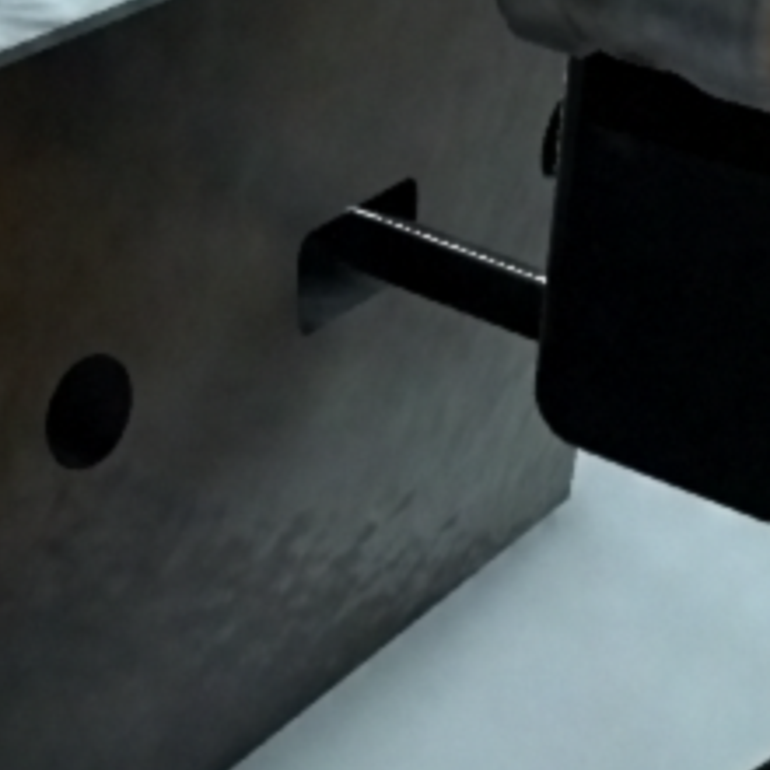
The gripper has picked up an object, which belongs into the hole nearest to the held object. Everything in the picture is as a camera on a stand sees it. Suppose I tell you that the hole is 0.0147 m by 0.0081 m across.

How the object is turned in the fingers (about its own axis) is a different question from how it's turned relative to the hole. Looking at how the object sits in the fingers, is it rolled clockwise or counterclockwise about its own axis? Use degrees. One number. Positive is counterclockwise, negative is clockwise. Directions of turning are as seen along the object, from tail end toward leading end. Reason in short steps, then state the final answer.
Across its leading end, its midline runs from (363, 266) to (377, 212)
Square in the fingers, that would run from (370, 264) to (369, 213)
So it's rolled about 28° clockwise
Answer: -28
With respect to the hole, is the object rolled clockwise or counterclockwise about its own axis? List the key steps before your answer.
Across its leading end, its midline runs from (363, 266) to (377, 212)
Matched to the hole, that would run from (370, 264) to (370, 213)
So it's rolled about 26° clockwise
Answer: clockwise
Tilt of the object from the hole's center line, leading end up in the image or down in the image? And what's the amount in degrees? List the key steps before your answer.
Leading end at (370, 239)
10 mm back along its center line: (476, 280)
If it were straight, that would be at (475, 286)
The difference has a component of 5.9 px up in the image
At about 14.88 px/mm, that's 5.9 / 14.88 = 0.4 mm
Its tail end leans asin(0.4 / 10) = 2° that way, so its leading end points down in the image
Answer: 2° down
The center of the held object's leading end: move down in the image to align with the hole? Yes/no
yes
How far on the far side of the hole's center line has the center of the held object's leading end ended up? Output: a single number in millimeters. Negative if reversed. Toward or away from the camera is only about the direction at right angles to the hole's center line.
-2.2
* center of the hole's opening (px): (358, 256)
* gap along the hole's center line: 1.9 mm
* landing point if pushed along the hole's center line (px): (351, 231)
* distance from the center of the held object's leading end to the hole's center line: 2.6 mm
